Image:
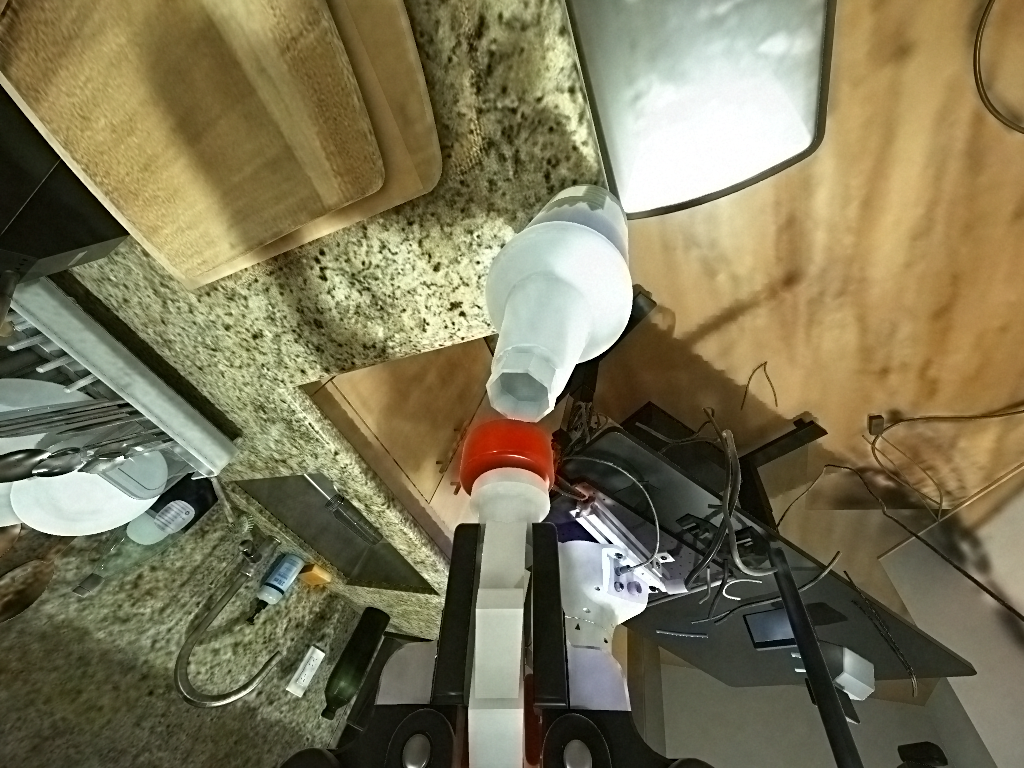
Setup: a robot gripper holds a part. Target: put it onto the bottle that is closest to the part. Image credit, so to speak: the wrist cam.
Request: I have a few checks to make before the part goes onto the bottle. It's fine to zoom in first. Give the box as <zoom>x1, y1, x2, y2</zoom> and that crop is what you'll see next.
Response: <zoom>180, 148, 800, 768</zoom>
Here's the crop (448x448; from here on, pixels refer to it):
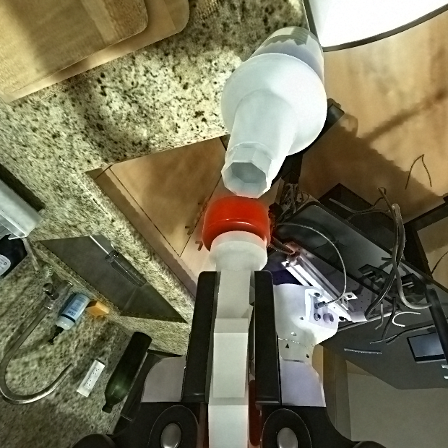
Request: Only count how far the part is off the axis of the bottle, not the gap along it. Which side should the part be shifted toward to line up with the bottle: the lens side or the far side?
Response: the lens side
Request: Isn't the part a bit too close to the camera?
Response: No
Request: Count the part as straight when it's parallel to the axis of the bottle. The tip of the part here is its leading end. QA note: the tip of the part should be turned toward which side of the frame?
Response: Right
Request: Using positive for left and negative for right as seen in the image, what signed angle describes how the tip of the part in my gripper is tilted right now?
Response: 13°
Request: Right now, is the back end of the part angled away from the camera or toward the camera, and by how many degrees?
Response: Toward the camera, 4 degrees
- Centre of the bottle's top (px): [245, 179]
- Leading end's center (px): [236, 219]
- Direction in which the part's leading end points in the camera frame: [0.01, -0.60, 0.80]
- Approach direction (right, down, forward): [0.25, -0.59, 0.77]
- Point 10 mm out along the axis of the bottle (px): [240, 192]
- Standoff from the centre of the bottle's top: 16 mm
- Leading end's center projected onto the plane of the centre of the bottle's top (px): [243, 198]
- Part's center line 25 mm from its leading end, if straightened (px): [221, 260]
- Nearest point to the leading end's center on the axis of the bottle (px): [237, 199]
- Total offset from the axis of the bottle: 14 mm
